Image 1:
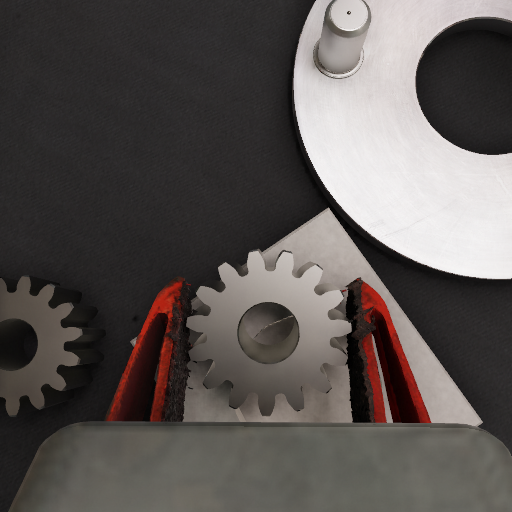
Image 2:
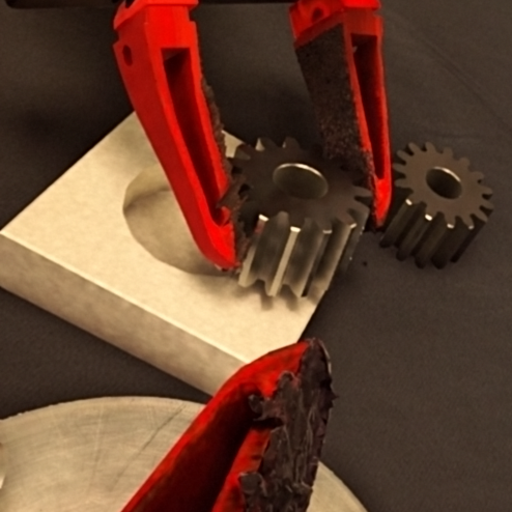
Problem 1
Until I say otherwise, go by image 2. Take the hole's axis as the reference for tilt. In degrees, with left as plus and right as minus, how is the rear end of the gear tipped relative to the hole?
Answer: +7°
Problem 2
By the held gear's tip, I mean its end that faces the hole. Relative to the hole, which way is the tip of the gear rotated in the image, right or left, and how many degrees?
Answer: Right, 7 degrees
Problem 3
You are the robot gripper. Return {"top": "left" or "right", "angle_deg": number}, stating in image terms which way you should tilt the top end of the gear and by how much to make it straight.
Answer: {"top": "right", "angle_deg": 7}
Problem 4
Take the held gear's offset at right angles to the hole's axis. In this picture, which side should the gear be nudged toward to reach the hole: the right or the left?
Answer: It should be nudged toward the left.
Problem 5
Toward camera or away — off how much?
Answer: 5 mm toward the camera.
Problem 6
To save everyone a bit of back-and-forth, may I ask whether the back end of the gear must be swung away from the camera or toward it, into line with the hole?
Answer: Toward
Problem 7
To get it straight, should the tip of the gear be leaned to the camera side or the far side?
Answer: Lean it 7° to the far side.
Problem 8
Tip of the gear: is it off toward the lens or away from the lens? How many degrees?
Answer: Toward the lens, 7°
